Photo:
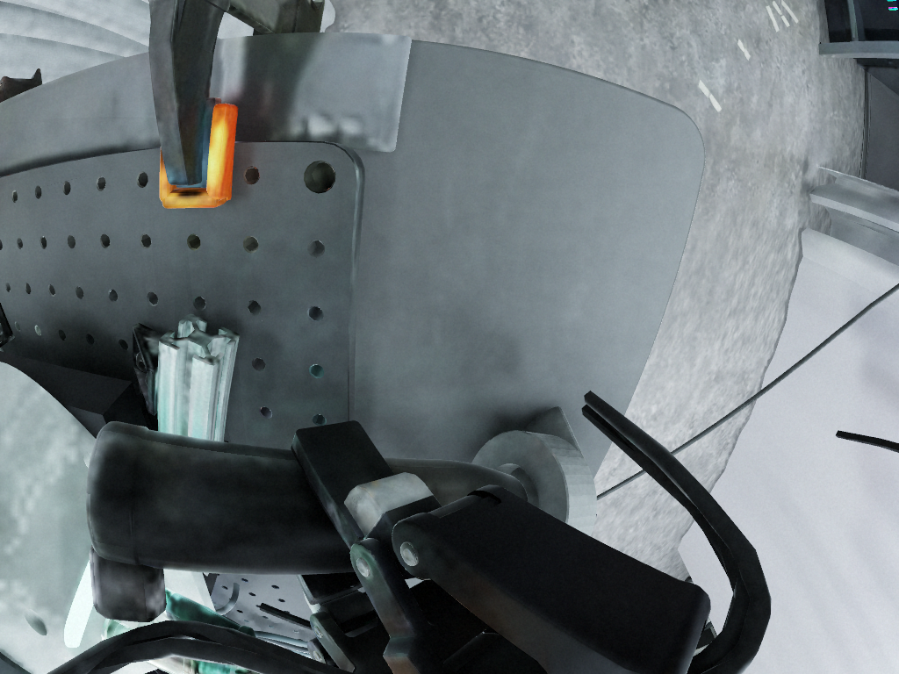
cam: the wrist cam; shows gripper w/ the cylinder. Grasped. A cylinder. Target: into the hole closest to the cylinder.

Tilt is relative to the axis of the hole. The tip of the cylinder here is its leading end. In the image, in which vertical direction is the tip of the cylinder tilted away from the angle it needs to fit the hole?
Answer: Up
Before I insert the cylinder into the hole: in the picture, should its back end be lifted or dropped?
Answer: Lifted
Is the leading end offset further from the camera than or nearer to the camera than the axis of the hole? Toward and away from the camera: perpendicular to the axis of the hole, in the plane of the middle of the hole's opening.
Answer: Nearer
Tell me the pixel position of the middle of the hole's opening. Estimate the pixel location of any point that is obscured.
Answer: (507, 505)
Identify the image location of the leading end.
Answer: (509, 503)
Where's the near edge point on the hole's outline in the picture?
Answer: (539, 504)
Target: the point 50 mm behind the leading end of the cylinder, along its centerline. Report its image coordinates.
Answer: (406, 511)
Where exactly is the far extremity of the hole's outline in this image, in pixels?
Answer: (479, 505)
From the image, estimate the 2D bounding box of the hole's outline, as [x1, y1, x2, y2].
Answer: [480, 463, 538, 546]
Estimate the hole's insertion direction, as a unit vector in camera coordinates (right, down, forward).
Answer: [0.81, 0.25, 0.52]
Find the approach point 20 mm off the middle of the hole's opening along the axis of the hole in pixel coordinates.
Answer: (470, 505)
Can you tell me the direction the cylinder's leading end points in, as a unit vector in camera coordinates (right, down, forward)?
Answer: [0.81, 0.19, 0.55]
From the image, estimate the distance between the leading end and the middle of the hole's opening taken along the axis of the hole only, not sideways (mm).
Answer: 1.2 mm
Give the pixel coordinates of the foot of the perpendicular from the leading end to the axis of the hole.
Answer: (505, 505)
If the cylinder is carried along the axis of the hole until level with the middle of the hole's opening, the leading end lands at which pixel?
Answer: (511, 503)
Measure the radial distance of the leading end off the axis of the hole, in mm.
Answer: 2.6 mm
